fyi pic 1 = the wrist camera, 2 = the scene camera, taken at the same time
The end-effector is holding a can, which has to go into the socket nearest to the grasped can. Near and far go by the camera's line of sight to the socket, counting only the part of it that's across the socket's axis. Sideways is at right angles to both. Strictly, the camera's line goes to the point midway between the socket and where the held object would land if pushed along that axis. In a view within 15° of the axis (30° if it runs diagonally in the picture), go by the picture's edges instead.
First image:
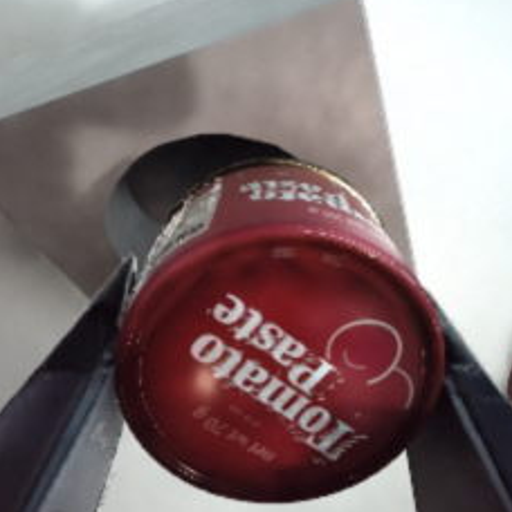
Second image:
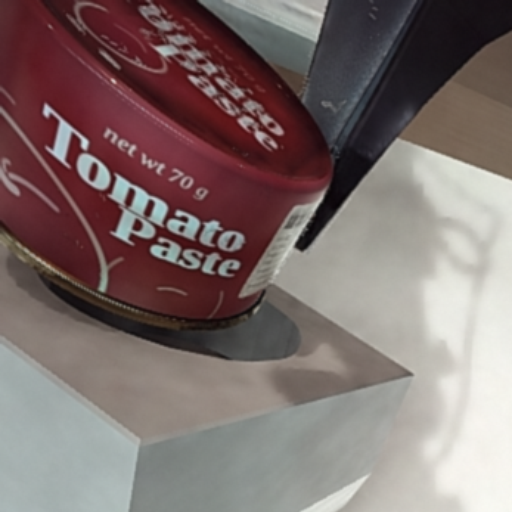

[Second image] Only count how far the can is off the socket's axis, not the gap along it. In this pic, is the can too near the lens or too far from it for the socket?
Too near
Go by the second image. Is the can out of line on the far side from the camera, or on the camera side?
On the camera side, 3.5 mm.
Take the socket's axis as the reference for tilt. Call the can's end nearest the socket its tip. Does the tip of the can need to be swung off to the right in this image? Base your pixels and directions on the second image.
Yes.
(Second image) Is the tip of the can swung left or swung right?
It's swung left.
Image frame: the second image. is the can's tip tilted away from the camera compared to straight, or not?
yes
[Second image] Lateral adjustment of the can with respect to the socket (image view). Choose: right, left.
Right
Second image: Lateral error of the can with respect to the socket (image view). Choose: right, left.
Left
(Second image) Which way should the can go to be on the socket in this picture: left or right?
right
